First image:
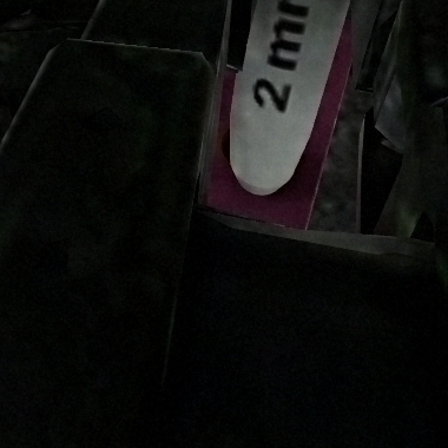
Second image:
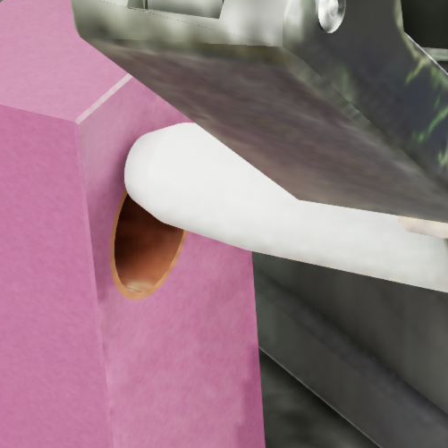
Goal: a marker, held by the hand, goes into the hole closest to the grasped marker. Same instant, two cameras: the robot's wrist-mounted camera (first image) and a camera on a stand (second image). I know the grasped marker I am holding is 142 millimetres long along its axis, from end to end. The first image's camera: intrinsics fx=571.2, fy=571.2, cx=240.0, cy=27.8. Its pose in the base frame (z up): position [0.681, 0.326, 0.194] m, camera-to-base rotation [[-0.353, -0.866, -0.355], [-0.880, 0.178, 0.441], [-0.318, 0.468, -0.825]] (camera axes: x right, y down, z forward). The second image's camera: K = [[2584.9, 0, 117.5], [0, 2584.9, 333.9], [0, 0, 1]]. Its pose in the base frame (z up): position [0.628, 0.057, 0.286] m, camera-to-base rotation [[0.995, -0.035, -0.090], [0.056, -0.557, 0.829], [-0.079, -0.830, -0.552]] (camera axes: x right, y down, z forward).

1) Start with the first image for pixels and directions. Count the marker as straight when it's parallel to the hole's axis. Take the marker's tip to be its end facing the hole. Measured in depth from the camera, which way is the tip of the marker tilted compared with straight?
Away from the camera

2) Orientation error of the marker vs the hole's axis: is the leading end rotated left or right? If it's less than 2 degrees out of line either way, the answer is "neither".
neither

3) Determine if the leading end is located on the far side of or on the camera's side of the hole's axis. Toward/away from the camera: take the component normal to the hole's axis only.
Camera's side
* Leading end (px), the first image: [258, 179]
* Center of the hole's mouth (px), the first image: [261, 147]
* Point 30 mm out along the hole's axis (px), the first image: [277, 55]
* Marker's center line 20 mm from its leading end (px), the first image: [269, 122]
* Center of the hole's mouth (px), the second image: [151, 225]
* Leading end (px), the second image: [142, 167]
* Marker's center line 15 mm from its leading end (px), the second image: [227, 182]
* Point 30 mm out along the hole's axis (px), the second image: [326, 268]
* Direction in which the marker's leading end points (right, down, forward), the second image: [-0.83, -0.18, 0.53]
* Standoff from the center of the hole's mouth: 1.0 mm
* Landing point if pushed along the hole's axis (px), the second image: [136, 165]
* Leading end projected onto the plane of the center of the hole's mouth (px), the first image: [258, 182]

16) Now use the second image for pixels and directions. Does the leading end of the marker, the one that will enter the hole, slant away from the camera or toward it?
away

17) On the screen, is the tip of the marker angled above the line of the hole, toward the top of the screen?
No

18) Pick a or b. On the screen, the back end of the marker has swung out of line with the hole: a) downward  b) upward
b
